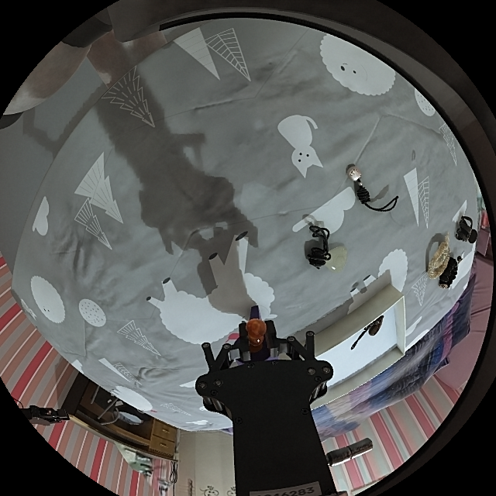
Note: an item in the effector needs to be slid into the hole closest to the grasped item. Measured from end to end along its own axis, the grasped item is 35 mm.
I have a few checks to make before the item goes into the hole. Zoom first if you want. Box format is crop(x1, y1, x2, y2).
crop(200, 290, 300, 390)
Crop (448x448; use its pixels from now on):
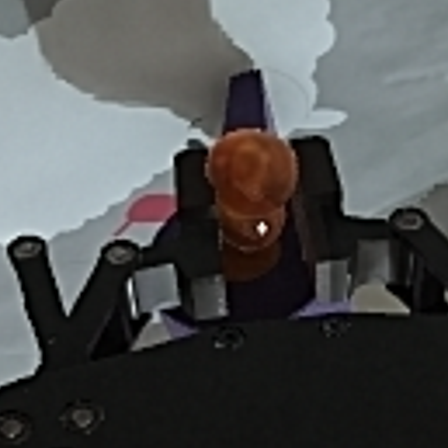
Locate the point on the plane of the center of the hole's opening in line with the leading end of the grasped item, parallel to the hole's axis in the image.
(248, 246)
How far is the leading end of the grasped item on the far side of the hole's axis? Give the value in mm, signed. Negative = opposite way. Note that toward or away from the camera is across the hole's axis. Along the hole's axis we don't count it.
1.1
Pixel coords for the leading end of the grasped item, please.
(248, 245)
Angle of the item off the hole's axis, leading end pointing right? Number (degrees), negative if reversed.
-10
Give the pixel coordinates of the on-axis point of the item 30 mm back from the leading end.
(251, 162)
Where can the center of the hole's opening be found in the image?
(240, 252)
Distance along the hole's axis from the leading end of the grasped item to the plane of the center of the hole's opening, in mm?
0.1 mm
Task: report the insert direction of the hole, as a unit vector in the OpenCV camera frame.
[0.22, 0.90, 0.37]
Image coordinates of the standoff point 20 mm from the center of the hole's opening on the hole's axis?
(220, 194)
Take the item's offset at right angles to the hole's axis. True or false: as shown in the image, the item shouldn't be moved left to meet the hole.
False
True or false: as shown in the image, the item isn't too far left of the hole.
True
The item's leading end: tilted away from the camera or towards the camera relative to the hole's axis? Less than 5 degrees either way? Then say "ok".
away
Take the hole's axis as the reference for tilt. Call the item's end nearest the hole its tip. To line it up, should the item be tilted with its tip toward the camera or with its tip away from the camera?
Tilt it 8° with its tip toward the camera.
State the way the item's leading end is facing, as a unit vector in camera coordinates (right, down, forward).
[0.01, 0.88, 0.47]
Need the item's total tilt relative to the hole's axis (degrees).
13 degrees
